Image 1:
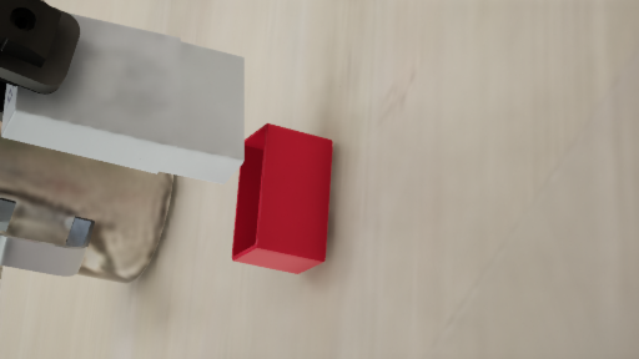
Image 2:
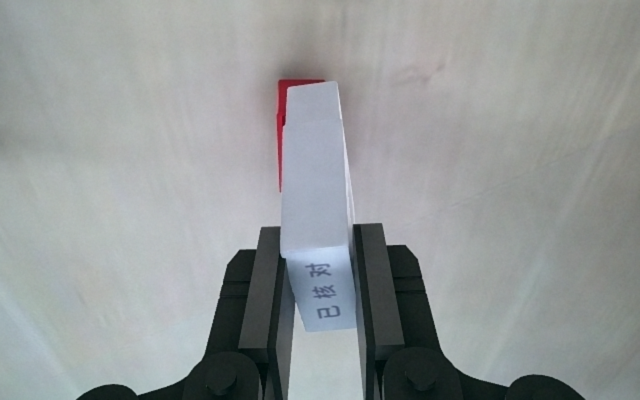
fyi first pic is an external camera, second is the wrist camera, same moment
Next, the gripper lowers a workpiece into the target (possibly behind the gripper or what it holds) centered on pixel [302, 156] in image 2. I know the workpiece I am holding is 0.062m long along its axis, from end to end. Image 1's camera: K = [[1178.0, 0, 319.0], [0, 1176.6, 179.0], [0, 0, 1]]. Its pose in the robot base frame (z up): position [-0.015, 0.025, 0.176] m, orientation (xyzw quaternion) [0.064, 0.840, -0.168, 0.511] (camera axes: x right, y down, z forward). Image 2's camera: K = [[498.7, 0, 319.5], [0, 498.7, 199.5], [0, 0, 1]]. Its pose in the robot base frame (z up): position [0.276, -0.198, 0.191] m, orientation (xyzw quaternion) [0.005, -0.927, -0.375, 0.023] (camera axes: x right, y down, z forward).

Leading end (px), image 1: (233, 120)
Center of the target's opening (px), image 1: (249, 191)
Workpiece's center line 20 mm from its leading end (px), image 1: (166, 105)
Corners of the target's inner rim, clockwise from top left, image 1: (243, 142), (266, 125), (255, 244), (232, 257)
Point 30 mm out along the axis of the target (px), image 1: (149, 168)
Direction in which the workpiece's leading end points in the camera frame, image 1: [0.89, 0.19, 0.41]
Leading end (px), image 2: (320, 130)
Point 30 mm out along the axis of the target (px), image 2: (304, 217)
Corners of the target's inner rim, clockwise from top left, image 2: (279, 115), (326, 115), (323, 192), (282, 192)
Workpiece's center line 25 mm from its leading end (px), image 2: (321, 184)
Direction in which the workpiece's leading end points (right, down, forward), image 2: [-0.02, -0.71, 0.70]
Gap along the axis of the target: 9 mm
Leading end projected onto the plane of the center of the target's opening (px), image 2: (319, 114)
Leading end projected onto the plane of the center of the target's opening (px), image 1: (262, 127)
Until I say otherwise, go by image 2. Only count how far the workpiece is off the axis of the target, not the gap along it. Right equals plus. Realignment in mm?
-6 mm
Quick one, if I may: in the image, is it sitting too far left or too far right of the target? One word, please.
right
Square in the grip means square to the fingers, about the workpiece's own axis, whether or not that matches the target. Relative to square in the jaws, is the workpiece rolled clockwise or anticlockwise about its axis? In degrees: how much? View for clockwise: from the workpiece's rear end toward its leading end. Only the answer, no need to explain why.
6° anticlockwise
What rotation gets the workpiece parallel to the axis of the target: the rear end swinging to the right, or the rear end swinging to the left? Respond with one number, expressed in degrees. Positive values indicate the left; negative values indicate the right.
-1
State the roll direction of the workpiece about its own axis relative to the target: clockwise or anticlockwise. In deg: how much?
10° anticlockwise
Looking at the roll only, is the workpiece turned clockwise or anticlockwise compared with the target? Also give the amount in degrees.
10° anticlockwise
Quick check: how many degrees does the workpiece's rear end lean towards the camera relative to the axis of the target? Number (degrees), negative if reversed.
-1
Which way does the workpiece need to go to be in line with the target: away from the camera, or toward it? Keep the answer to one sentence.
It needs to go away from the camera.
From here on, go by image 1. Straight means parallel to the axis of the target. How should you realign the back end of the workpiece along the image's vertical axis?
Tilt it up
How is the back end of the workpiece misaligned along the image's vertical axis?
Tilted down
